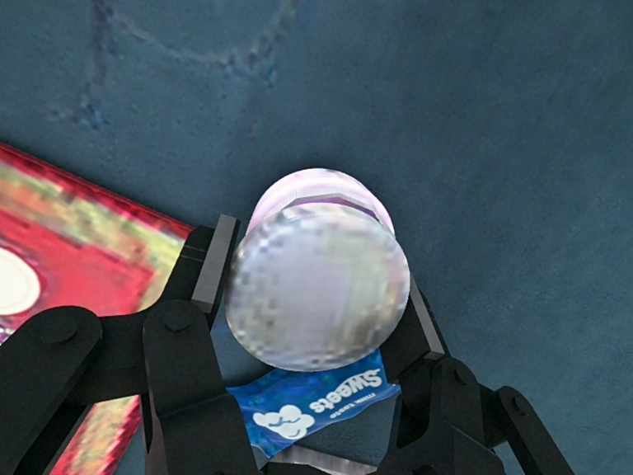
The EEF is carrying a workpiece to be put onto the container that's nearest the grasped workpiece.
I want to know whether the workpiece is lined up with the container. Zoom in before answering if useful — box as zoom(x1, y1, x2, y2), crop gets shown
zoom(150, 80, 480, 410)
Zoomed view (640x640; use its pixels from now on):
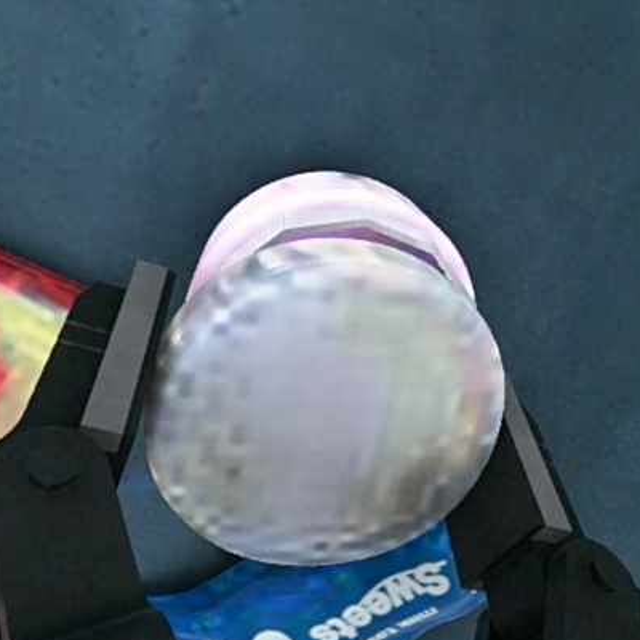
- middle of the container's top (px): x=340, y=357
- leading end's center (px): x=323, y=400
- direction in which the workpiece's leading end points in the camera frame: [-0.15, -0.40, 0.90]
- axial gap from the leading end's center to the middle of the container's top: 9.4 mm
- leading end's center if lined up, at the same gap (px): x=346, y=383
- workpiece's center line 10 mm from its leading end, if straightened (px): x=328, y=435
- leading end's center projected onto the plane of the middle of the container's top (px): x=318, y=372

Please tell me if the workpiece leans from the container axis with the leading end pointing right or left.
left

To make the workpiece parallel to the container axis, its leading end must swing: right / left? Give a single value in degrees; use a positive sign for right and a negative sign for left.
+4.0

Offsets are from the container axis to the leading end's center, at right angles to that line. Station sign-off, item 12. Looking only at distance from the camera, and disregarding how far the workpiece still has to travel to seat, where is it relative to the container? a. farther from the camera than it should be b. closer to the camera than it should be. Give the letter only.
a
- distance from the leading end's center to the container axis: 5.2 mm
